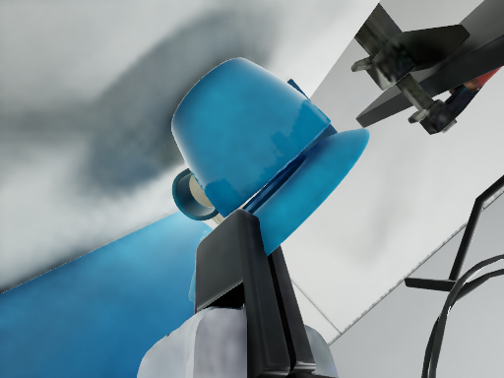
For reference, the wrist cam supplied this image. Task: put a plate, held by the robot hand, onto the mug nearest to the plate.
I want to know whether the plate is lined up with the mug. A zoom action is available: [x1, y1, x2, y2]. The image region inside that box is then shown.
[160, 50, 410, 300]
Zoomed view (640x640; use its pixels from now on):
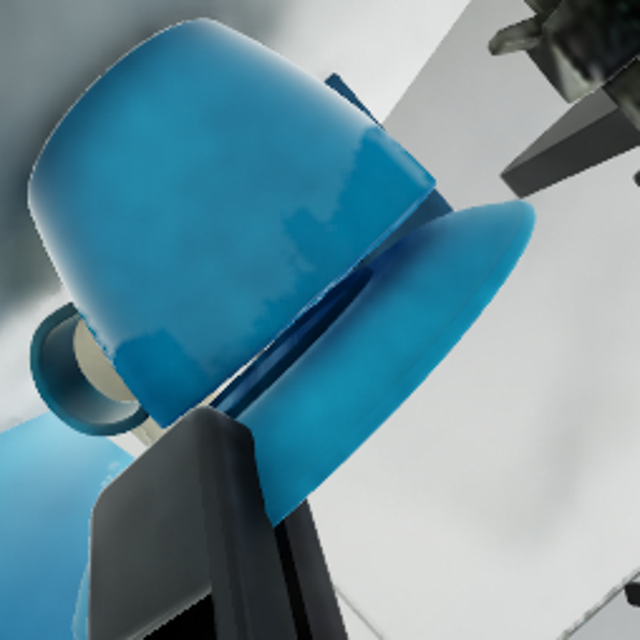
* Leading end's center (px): [252, 370]
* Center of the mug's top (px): [294, 309]
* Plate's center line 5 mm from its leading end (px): [272, 391]
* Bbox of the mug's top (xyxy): [162, 182, 437, 431]
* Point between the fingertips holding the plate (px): [193, 466]
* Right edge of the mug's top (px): [429, 187]
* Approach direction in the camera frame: [-0.67, -0.74, -0.03]
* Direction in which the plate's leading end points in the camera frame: [-0.69, -0.72, -0.02]
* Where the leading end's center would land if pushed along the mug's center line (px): [239, 356]
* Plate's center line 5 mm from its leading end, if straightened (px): [271, 391]
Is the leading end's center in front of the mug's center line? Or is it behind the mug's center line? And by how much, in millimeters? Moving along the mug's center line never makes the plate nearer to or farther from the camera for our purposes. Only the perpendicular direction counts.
Unclear from this view: somewhere between 10 mm in front and 13 mm behind. I'd look again from closer, or from another side.
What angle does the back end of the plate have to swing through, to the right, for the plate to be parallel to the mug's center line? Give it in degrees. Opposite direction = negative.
-2
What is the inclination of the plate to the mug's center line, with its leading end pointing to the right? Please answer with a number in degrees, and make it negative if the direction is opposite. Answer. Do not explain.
-2
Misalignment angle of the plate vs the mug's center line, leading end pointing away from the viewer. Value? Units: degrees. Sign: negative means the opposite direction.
+1
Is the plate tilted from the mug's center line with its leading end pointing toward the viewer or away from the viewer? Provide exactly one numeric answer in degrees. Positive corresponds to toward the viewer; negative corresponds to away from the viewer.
-1
